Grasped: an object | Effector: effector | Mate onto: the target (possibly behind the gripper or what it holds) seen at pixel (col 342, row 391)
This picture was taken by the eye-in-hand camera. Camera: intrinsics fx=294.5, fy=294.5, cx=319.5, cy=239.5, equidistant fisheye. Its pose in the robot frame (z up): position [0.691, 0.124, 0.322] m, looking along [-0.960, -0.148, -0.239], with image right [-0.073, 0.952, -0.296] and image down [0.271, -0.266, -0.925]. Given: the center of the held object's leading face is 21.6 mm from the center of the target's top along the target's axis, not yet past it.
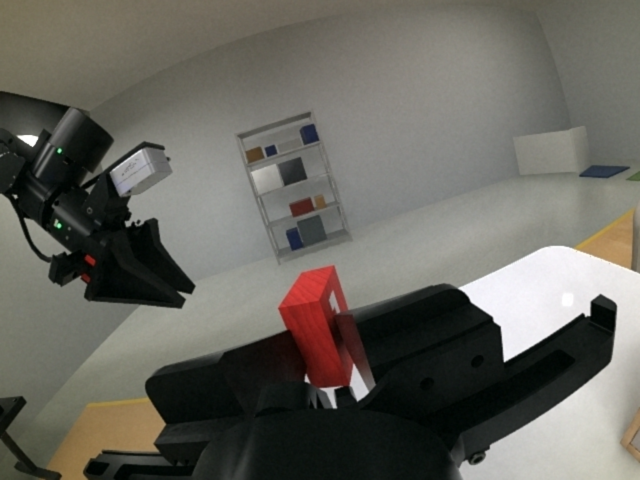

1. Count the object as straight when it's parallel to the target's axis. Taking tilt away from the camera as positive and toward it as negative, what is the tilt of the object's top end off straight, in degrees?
+1.6°

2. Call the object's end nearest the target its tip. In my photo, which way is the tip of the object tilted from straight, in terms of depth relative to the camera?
Toward the camera

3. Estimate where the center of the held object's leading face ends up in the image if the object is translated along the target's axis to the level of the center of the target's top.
(347, 389)

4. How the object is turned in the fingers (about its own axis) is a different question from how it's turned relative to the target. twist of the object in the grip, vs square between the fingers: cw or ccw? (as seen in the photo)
cw

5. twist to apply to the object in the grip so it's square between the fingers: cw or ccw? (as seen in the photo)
ccw

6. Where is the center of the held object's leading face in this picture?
(337, 362)

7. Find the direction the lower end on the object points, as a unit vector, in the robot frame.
[0.03, 0.01, -1.00]

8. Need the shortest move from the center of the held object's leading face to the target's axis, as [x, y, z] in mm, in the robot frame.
[0.8, -2.8, 0.0]

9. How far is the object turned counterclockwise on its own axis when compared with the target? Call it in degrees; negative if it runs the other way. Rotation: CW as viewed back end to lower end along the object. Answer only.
-13.4

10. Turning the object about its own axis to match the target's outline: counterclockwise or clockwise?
counterclockwise

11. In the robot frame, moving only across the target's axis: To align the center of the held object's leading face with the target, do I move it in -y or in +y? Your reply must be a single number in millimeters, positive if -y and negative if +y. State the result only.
2.8

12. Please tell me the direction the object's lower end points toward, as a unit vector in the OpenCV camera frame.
[0.30, 0.93, 0.21]

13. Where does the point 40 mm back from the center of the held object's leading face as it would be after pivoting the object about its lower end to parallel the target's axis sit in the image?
(314, 299)

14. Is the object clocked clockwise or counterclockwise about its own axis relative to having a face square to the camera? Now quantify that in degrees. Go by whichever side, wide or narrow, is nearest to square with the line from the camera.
clockwise, 20.8°

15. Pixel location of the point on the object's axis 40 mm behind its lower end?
(314, 298)
